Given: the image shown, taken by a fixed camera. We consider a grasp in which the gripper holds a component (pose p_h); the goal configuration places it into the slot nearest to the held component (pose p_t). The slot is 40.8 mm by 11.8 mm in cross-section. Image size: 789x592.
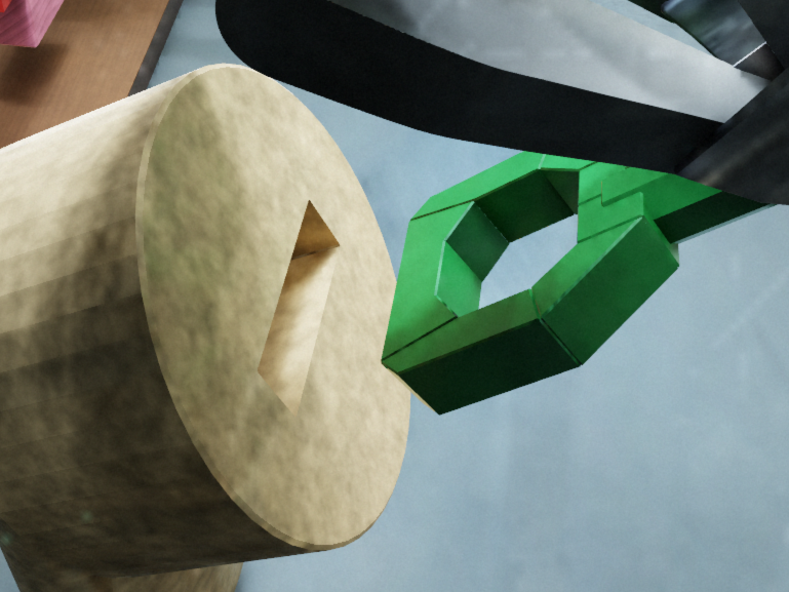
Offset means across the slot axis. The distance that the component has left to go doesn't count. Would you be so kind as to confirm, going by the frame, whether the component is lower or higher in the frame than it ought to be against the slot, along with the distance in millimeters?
Lower, 6 mm
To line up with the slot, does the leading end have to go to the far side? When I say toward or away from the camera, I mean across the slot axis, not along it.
No
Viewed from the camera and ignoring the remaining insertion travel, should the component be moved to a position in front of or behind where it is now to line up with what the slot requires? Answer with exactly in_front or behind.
in_front
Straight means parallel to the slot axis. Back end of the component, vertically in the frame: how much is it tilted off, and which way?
8°, up
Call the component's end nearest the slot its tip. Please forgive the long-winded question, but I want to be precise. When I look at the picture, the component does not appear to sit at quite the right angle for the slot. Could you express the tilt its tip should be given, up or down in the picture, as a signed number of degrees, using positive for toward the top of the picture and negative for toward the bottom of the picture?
+8°
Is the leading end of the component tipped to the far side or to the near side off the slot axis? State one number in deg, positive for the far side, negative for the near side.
7
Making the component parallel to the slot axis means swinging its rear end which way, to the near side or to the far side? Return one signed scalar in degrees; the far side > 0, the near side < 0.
7
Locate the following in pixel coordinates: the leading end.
[414, 307]
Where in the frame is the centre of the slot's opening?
[302, 301]
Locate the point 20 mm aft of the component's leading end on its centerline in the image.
[519, 263]
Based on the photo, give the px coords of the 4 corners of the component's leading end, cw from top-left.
[409, 215], [446, 256], [421, 410], [377, 369]
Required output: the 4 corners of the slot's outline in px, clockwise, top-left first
[309, 198], [340, 245], [296, 417], [256, 371]
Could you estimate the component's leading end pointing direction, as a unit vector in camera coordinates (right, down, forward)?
[-0.78, 0.33, 0.54]
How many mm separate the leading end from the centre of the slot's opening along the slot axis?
19 mm
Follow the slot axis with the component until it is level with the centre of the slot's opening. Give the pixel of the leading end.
[314, 332]
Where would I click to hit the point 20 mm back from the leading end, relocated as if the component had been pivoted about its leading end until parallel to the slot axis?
[530, 279]
